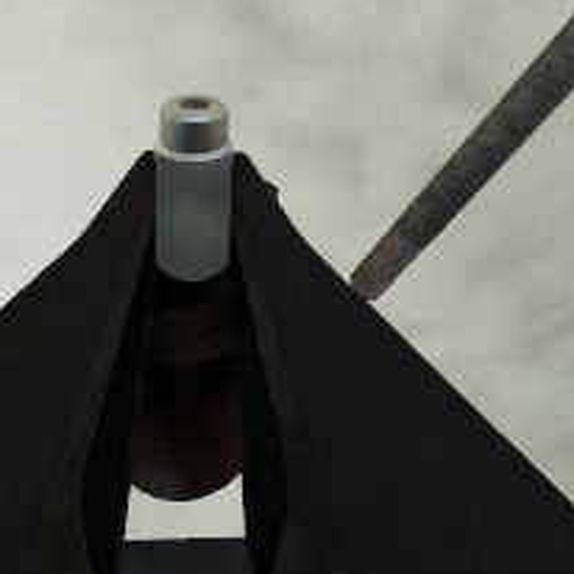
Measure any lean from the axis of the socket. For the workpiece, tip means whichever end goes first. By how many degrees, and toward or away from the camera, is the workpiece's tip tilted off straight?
13 degrees, toward the camera.
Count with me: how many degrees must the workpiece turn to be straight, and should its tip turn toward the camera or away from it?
13 degrees, away from the camera.
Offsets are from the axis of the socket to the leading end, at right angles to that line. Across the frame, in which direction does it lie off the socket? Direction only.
right
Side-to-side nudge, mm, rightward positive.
-2 mm
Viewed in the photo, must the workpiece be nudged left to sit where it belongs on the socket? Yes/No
Yes
